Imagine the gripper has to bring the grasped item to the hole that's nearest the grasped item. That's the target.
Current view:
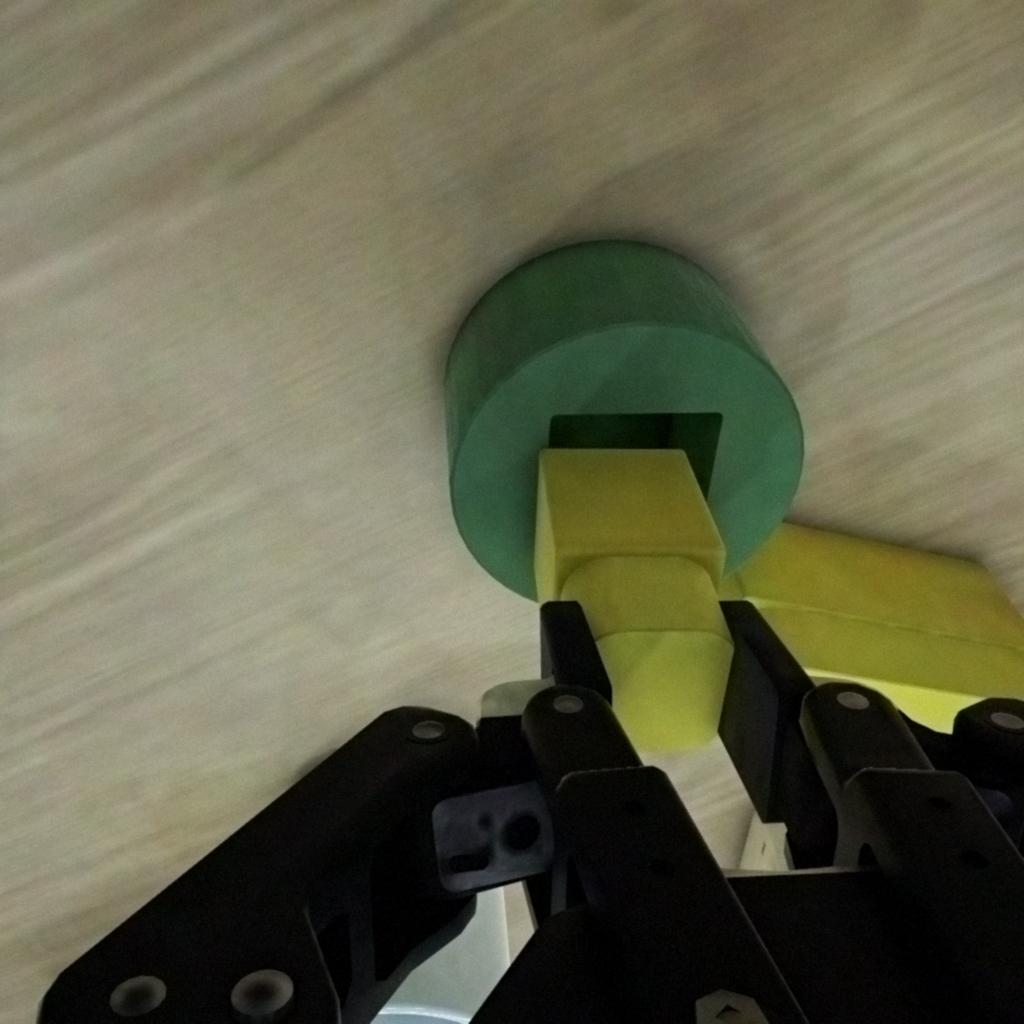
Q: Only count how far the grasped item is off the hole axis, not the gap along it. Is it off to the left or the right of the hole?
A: left
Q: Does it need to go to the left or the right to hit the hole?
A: right
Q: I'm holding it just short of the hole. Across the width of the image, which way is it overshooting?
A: To the left.
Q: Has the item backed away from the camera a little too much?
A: Yes
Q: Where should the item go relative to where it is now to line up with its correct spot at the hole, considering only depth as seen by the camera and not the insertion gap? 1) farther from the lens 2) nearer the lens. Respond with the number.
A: 2
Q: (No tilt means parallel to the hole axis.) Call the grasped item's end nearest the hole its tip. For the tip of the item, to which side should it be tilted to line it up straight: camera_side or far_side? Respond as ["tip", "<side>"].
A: ["tip", "camera_side"]
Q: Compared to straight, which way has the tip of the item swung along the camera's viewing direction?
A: Away from the camera
